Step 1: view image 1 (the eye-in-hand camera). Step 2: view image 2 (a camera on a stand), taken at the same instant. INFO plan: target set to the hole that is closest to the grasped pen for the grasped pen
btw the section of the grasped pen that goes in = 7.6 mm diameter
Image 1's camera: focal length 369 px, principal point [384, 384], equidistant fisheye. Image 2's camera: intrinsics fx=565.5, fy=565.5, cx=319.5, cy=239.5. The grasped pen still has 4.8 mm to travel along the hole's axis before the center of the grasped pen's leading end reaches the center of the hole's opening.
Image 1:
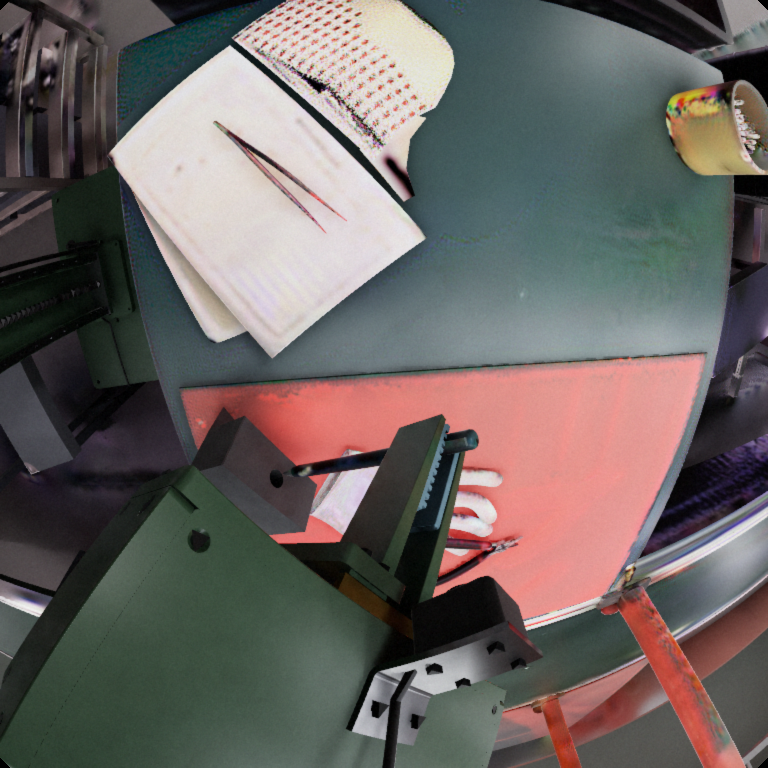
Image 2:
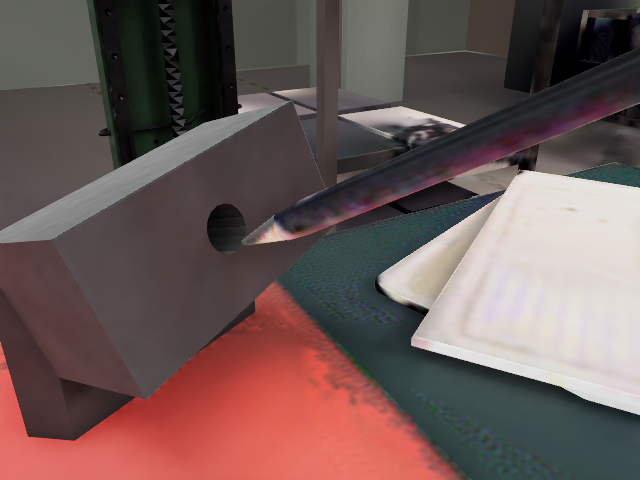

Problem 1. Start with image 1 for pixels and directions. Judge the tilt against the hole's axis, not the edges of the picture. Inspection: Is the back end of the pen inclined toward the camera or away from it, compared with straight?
The back end is inclined 15° toward the camera.
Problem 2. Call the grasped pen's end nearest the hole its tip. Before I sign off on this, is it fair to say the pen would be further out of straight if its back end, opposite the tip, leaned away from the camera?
No
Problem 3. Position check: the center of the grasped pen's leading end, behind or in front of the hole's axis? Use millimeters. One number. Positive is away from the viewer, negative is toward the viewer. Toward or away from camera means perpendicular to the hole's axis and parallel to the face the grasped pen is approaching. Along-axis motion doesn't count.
+3
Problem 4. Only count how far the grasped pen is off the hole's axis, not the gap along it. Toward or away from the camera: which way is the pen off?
Away from the camera
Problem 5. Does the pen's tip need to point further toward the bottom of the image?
Yes
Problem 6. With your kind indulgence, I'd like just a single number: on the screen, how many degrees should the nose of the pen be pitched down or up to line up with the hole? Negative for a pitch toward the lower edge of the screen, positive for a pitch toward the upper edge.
-3°
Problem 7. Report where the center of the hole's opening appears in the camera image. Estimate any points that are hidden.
[276, 478]
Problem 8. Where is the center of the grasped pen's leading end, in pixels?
[284, 473]
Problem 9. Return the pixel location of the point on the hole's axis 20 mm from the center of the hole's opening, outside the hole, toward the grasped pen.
[298, 473]
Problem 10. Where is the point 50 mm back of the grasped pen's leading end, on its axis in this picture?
[331, 466]
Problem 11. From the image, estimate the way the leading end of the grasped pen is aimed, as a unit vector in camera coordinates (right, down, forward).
[-0.74, 0.26, 0.62]
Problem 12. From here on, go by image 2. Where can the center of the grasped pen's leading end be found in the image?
[243, 242]
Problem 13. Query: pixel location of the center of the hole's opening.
[227, 228]
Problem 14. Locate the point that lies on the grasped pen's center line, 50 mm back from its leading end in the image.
[414, 170]
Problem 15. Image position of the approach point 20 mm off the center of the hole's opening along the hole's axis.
[284, 224]
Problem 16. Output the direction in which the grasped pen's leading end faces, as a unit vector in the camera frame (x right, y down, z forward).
[-0.76, 0.29, 0.59]
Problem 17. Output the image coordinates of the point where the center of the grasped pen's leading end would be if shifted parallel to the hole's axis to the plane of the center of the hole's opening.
[230, 243]
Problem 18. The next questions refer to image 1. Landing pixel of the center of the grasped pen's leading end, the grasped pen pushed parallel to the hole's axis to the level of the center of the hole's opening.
[278, 474]
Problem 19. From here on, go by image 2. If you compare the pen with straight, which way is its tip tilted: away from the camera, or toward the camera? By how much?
Toward the camera, 3 degrees
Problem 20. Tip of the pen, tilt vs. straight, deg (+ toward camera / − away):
3°
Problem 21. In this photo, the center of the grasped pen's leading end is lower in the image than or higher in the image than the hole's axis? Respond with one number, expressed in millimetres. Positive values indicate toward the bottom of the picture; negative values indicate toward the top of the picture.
+4
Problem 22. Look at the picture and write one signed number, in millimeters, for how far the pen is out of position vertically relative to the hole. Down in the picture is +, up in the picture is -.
+4 mm
